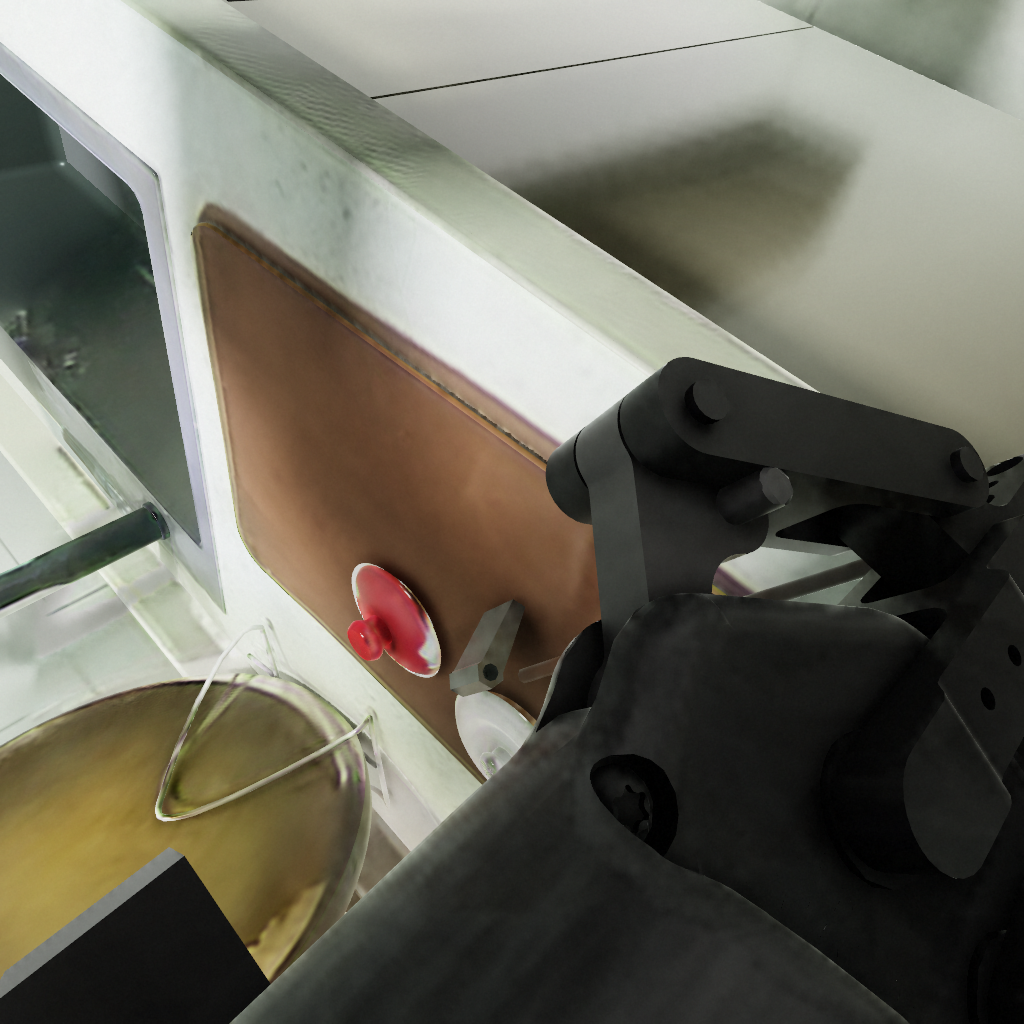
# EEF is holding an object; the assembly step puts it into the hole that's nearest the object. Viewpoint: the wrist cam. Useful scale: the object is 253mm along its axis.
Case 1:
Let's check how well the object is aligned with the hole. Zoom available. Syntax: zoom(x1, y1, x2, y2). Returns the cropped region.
zoom(460, 620, 580, 740)
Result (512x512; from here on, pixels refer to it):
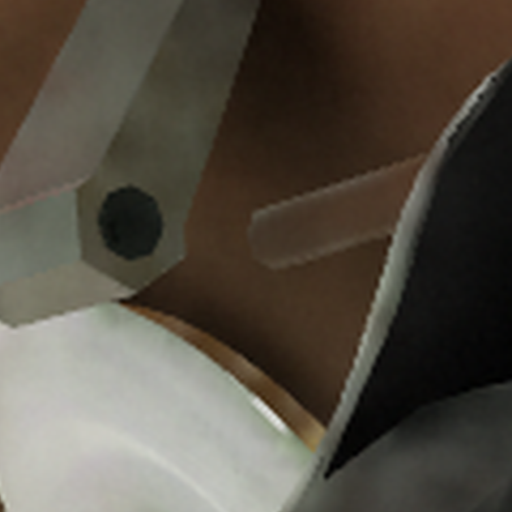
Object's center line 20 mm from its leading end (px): (367, 208)

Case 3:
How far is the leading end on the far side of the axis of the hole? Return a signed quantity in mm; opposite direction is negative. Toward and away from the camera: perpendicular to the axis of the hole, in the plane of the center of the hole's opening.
+5

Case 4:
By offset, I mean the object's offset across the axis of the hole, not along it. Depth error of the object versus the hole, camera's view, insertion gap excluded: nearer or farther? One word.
farther
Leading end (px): (265, 240)

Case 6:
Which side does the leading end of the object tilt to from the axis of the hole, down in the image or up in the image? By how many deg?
Down, 1°
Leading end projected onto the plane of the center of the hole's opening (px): (185, 263)

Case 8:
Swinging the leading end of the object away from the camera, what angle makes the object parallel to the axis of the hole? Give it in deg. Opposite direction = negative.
0
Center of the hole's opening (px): (130, 223)
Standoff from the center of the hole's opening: 17 mm
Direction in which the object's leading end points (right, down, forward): [-0.48, 0.34, 0.81]
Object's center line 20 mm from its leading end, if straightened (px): (368, 210)
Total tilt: 1°
